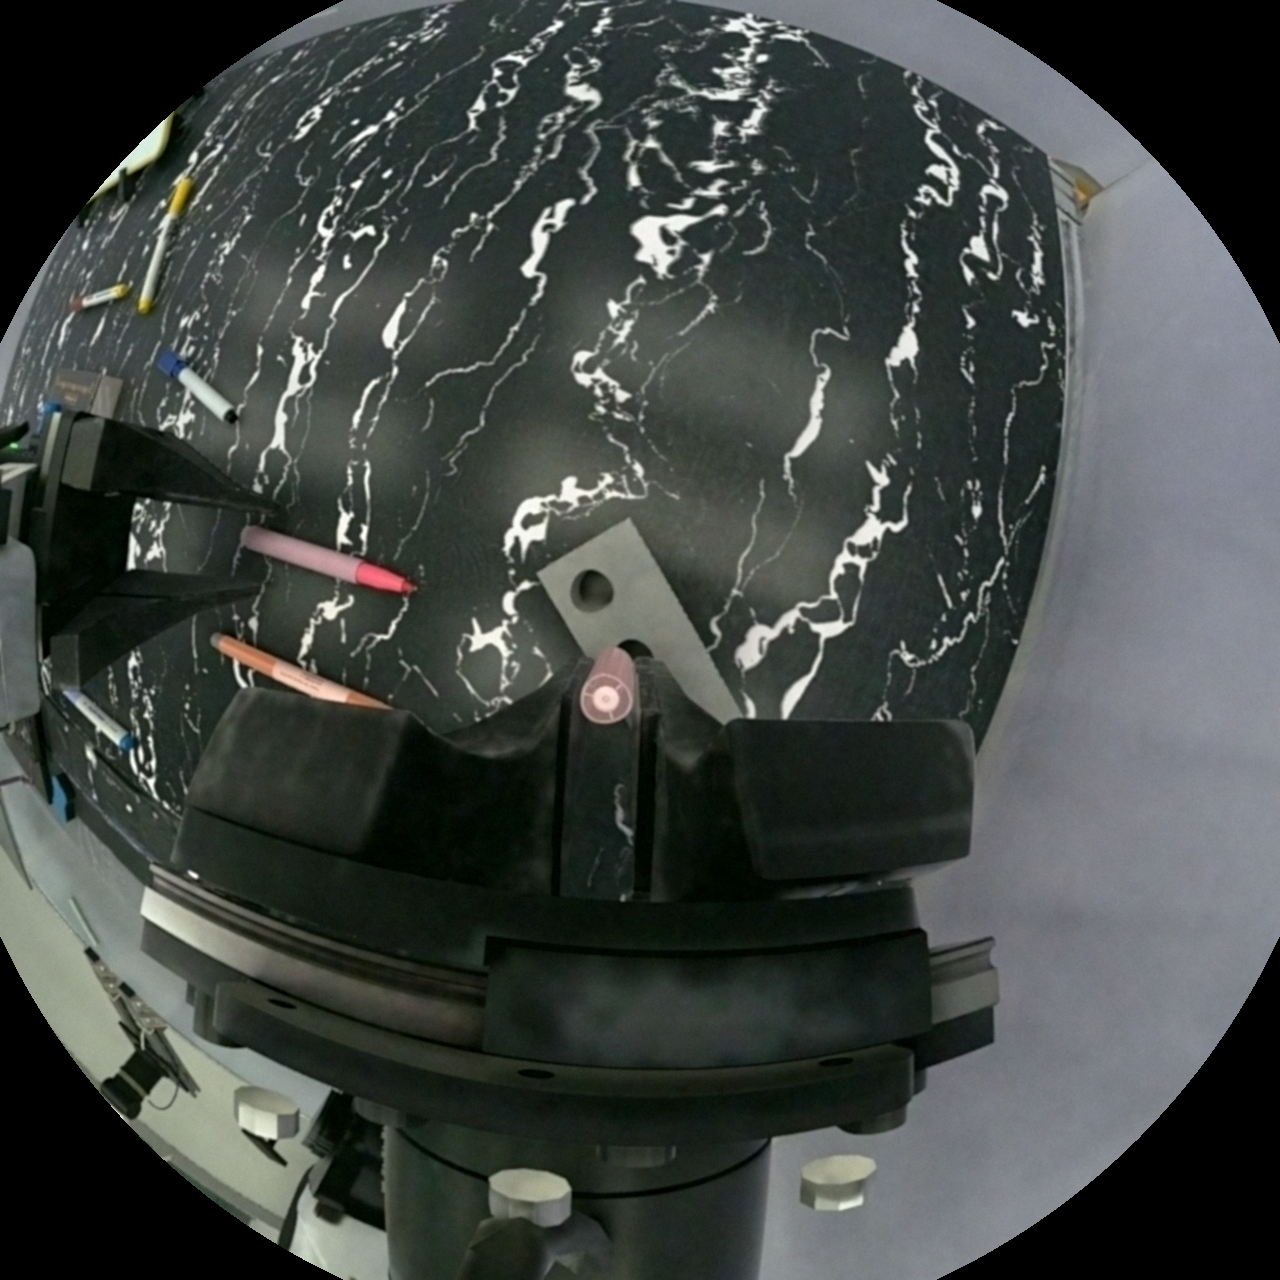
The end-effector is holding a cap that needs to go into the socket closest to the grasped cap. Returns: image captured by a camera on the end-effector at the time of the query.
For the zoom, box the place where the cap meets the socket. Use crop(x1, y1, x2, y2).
crop(530, 580, 680, 730)
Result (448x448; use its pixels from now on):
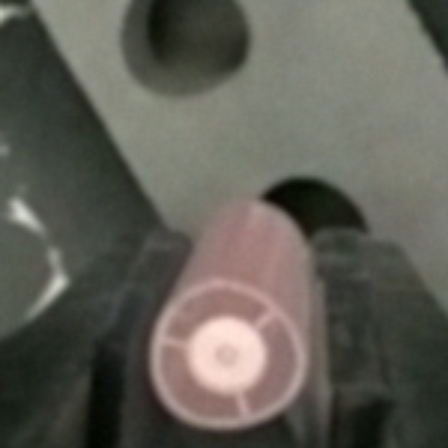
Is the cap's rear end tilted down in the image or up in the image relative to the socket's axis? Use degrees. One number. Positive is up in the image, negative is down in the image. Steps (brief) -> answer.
Leading end at (251, 255)
30 mm back along its center line: (233, 329)
If it were straight, that would be at (232, 329)
The difference has a component of 0.4 px down in the image
At about 11.24 px/mm, that's 0.4 / 11.24 = 0.0 mm
Its rear end leans asin(0.0 / 30) = 0° that way
Answer: 0
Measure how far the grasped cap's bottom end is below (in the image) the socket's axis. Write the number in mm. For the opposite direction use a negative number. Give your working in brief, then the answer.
Leading end at (251, 255), socket at (306, 240)
Gap along the axis ≈ 6.3 mm
Pushed straight in, it lands at (254, 243)
Its miss has a component of 3.1 px down in the image
Scale that way ≈ 8.9 px/mm
Offset = 3.1 / 8.9 = 0.3 mm
Answer: 0.3
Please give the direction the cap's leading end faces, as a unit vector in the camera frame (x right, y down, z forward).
[0.00, -0.16, 0.99]
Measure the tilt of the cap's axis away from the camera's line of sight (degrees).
13 degrees
